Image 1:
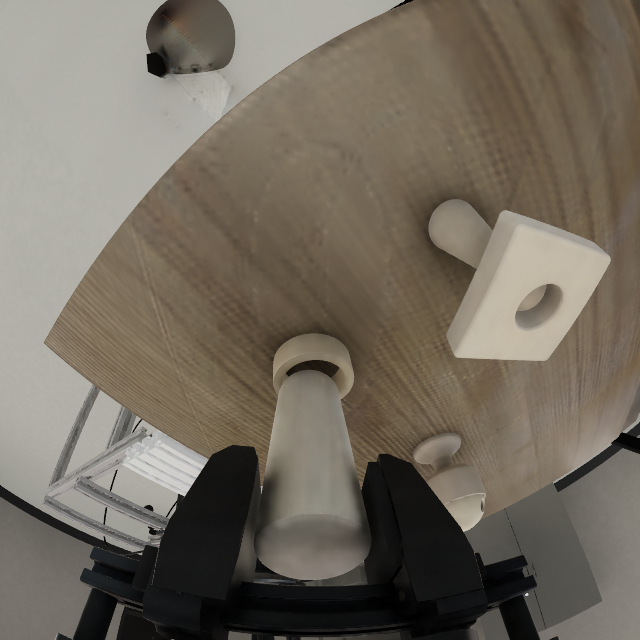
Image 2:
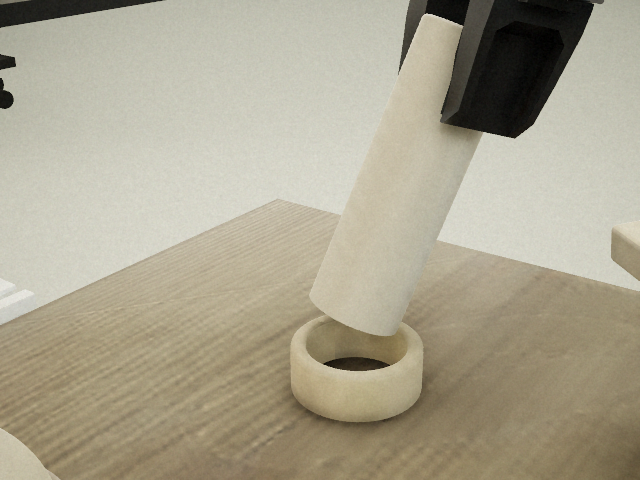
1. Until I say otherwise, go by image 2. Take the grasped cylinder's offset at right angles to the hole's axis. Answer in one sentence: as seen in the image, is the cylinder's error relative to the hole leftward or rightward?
Its error is leftward.
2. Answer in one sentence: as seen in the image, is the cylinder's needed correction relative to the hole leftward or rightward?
Its needed correction is rightward.
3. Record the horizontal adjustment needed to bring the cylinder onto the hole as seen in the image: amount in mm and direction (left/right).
1.3 mm right
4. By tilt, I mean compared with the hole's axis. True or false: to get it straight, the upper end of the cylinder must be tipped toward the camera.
True
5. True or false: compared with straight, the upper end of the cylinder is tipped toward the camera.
False
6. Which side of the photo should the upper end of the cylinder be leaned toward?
The left.
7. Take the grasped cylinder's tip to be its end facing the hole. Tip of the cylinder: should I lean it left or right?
Right.
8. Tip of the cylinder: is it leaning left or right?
Left.
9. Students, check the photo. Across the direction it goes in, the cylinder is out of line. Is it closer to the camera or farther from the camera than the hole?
Farther
